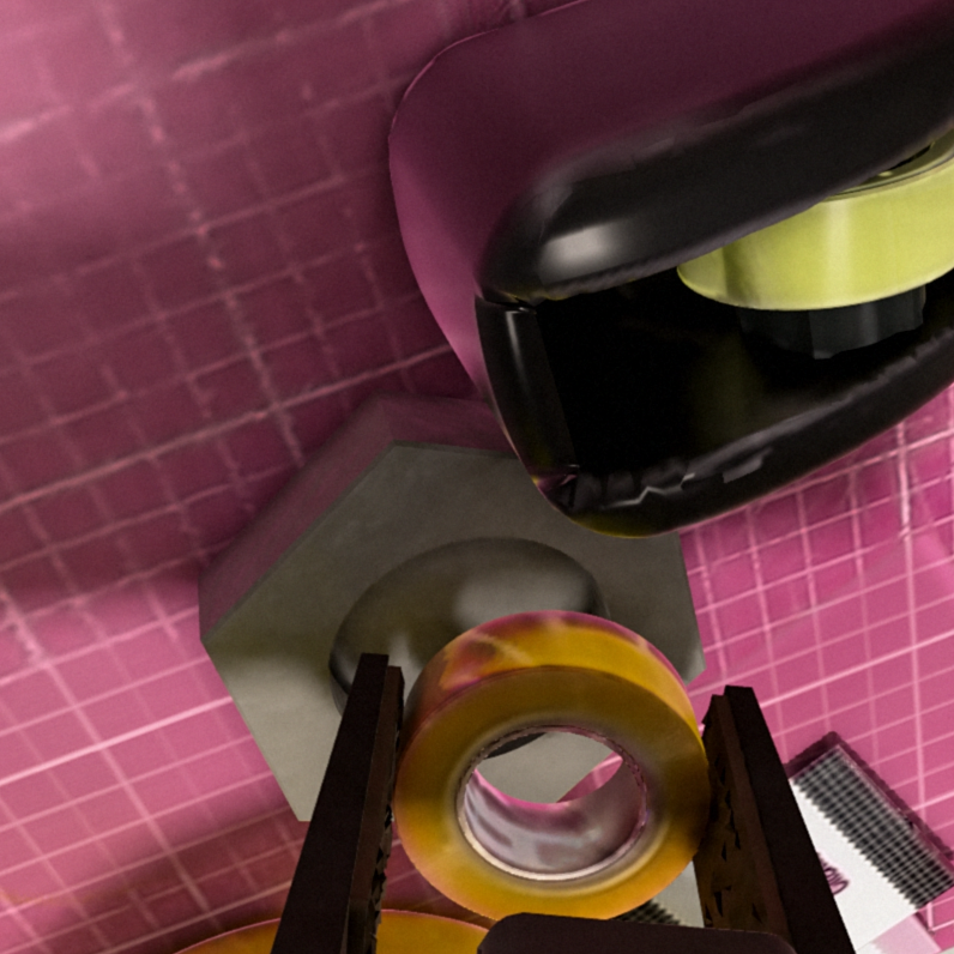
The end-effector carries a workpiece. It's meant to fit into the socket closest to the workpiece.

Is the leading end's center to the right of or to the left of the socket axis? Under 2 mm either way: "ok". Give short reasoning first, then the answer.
Leading end at (547, 737), socket at (473, 657)
Gap along the axis ≈ 18.1 mm
Pushed straight in, it lands at (517, 661)
Its miss has a component of 39.9 px to the right
Scale that way ≈ 6.07 px/mm
Offset = 39.9 / 6.07 = 6.6 mm
=> right

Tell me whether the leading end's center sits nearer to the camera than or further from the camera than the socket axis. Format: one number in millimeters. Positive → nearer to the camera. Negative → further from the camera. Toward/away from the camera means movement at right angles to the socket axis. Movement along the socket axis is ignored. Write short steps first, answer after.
Leading end at (547, 737), socket at (473, 657)
Gap along the axis ≈ 18.1 mm
Pushed straight in, it lands at (517, 661)
Its miss has a component of 19.2 px further from the camera
Scale that way ≈ 4.52 px/mm
Offset = 19.2 / 4.52 = 4.2 mm
=> -4.2

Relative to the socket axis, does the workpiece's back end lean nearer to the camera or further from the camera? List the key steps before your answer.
If it were straight, the workpiece would be seen about 47° from end-on
It's seen about 36° from end-on
Its back end leans 47 - 36 = 11° nearer to the camera, so its leading end points further from the camera
=> nearer

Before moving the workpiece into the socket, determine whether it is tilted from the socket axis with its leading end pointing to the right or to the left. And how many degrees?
right, 11°

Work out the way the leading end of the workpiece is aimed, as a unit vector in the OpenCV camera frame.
[0.01, -0.38, 0.92]

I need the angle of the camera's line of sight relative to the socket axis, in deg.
42°

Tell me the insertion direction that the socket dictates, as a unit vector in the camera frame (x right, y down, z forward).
[-0.23, -0.50, 0.83]
